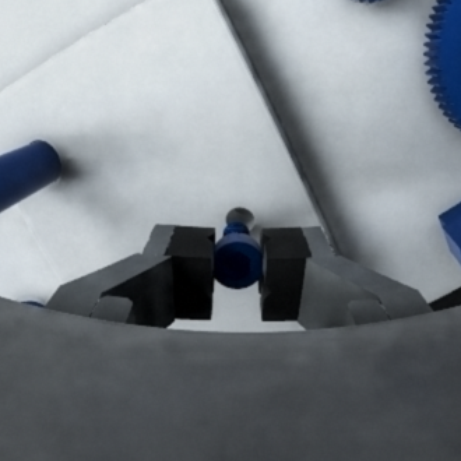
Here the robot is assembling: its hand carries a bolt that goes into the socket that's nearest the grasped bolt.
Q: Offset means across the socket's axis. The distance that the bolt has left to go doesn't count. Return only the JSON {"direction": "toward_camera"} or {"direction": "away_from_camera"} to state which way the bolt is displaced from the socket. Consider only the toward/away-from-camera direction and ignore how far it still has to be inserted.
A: {"direction": "away_from_camera"}
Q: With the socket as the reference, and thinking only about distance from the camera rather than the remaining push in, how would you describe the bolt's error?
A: Further from the camera than the target
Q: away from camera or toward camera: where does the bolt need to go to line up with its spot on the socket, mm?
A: toward camera, 2.5 mm
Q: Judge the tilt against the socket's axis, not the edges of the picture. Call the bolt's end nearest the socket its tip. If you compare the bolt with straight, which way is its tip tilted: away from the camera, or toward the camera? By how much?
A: Away from the camera, 13 degrees
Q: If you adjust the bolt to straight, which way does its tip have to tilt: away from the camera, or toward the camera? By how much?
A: Toward the camera, 13 degrees
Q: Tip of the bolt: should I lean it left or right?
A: Right.
